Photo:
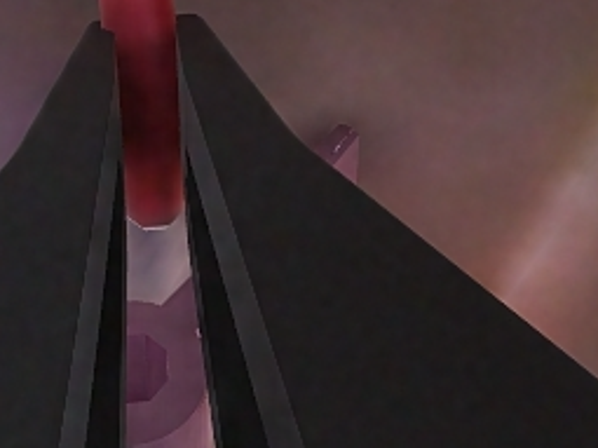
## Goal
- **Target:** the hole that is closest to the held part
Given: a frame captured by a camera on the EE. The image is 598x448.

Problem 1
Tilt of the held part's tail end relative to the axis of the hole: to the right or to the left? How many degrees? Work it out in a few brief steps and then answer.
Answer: Leading end at [155, 218]
30 mm back along its center line: [142, 30]
If it were straight, that would be at [146, 23]
The difference has a component of 4.1 px to the left
At about 8.63 px/mm, that's 4.1 / 8.63 = 0.5 mm
Its tail end leans asin(0.5 / 30) = 1° that way, so its leading end points to the right
Final answer: 1° left
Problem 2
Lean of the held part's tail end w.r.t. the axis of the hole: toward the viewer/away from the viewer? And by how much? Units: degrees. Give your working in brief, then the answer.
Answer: Leading end at [155, 218]
30 mm back along its center line: [142, 30]
If it were straight, that would be at [146, 23]
The difference has a component of 6.2 px toward the viewer
At about 5.34 px/mm, that's 6.2 / 5.34 = 1.2 mm
Its tail end leans asin(1.2 / 30) = 2° that way, so its leading end points away from the viewer
Final answer: 2° toward
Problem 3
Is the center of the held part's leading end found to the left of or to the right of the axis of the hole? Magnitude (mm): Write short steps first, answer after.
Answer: Leading end at [155, 218], hole at [132, 367]
Gap along the axis ≈ 31.1 mm
Pushed straight in, it lands at [162, 386]
Its miss has a component of 29.0 px to the right
Scale that way ≈ 7.06 px/mm
Offset = 29.0 / 7.06 = 4.1 mm
Final answer: 4.1 mm right
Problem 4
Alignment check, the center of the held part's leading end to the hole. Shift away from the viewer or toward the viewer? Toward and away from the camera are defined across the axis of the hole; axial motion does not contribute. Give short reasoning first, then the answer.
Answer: Leading end at [155, 218], hole at [132, 367]
Gap along the axis ≈ 31.1 mm
Pushed straight in, it lands at [162, 386]
Its miss has a component of 20.8 px toward the viewer
Scale that way ≈ 6.78 px/mm
Offset = 20.8 / 6.78 = 3.1 mm
Final answer: Away
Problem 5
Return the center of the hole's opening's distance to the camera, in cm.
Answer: 16.0 cm
